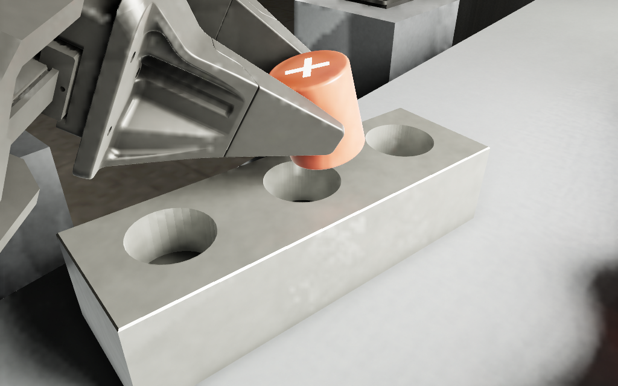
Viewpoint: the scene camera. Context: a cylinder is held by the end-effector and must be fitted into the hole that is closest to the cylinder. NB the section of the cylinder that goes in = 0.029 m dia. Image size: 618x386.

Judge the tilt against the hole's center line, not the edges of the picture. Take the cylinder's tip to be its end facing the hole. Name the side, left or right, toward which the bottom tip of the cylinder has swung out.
right
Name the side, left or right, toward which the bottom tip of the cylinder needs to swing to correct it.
left
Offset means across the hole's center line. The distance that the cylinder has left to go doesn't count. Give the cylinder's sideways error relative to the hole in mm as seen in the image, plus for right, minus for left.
+9.2 mm
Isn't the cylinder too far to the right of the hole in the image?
Yes
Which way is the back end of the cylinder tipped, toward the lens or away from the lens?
Toward the lens
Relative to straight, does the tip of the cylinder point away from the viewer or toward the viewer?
away
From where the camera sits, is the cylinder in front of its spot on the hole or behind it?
behind
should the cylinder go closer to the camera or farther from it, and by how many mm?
closer to the camera, 5.2 mm
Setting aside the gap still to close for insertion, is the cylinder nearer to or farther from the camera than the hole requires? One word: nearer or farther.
farther
